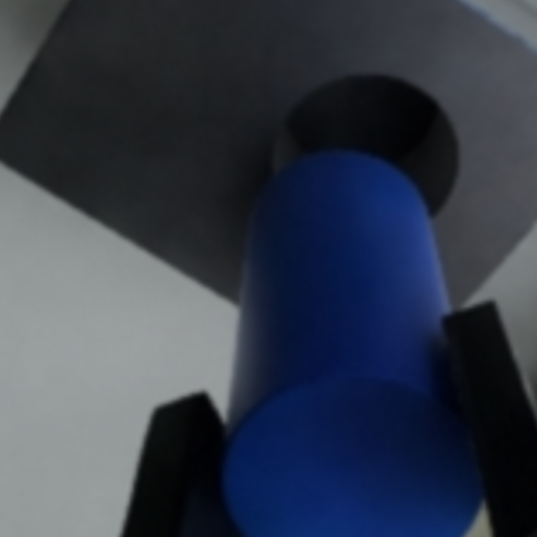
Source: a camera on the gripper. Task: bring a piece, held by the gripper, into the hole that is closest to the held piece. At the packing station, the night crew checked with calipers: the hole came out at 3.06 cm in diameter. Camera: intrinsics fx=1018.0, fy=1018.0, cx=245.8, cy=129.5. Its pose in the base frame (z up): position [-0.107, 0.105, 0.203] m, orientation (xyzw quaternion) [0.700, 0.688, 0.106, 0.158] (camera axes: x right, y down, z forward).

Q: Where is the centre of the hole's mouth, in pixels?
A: [365, 162]
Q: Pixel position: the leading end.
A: [338, 231]
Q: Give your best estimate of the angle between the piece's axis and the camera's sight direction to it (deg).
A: 29
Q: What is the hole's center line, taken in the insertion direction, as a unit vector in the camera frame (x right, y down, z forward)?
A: [0.07, -0.37, 0.93]
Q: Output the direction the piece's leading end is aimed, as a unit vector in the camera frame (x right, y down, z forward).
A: [0.06, -0.39, 0.92]
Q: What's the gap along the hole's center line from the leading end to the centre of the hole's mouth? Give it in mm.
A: 3.6 mm
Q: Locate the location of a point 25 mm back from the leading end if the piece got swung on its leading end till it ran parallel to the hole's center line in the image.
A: [341, 312]
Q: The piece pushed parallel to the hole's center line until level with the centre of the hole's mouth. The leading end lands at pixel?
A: [338, 221]
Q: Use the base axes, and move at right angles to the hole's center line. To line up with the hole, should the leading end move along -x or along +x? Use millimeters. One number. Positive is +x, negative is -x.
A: -10.9
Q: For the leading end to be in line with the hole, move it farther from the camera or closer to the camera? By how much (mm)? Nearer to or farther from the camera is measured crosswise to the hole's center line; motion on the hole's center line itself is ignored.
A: 10.6 mm closer
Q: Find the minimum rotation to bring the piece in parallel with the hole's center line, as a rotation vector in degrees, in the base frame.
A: [0, -1, 0]
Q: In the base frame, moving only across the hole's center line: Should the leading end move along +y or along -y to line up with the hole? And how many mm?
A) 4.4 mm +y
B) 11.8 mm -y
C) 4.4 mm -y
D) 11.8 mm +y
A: A
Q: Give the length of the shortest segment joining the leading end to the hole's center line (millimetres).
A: 11.8
